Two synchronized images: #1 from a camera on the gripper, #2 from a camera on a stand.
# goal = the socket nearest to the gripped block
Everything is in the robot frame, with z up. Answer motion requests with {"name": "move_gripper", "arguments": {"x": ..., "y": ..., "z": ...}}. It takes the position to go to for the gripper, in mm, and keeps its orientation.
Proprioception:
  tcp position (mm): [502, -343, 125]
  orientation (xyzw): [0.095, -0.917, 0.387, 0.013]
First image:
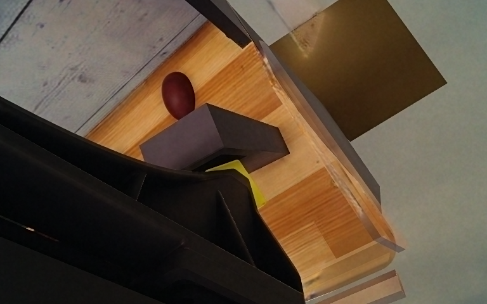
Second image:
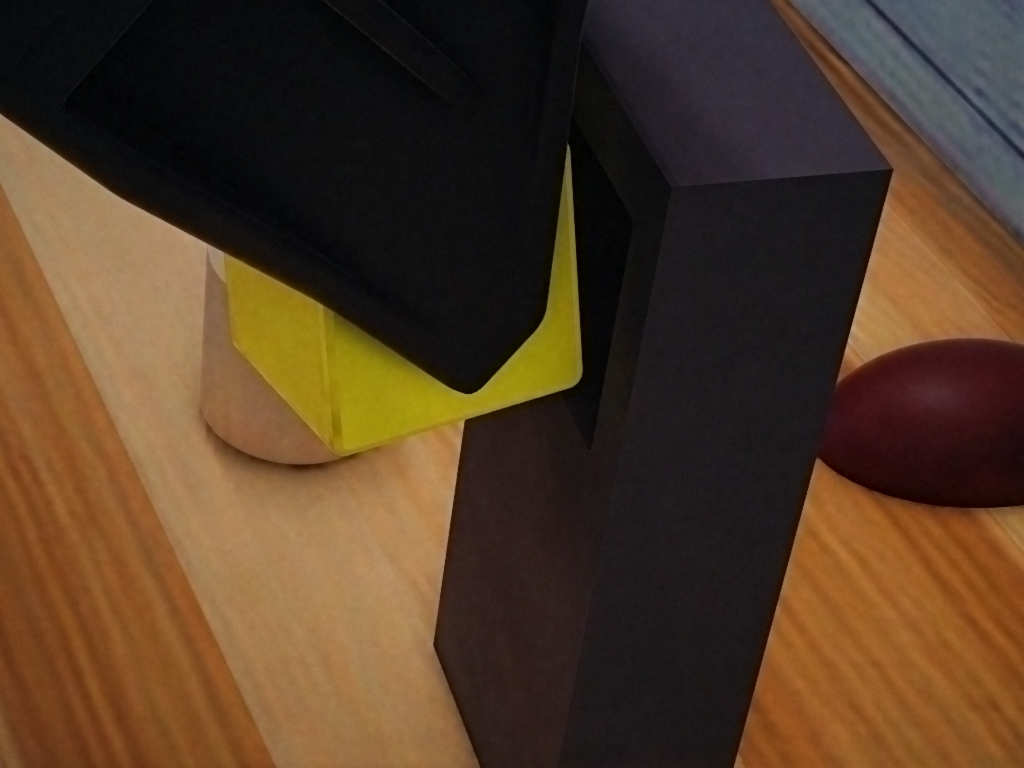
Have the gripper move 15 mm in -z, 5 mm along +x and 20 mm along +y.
{"name": "move_gripper", "arguments": {"x": 507, "y": -323, "z": 110}}

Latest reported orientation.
[0.095, -0.917, 0.387, 0.013]
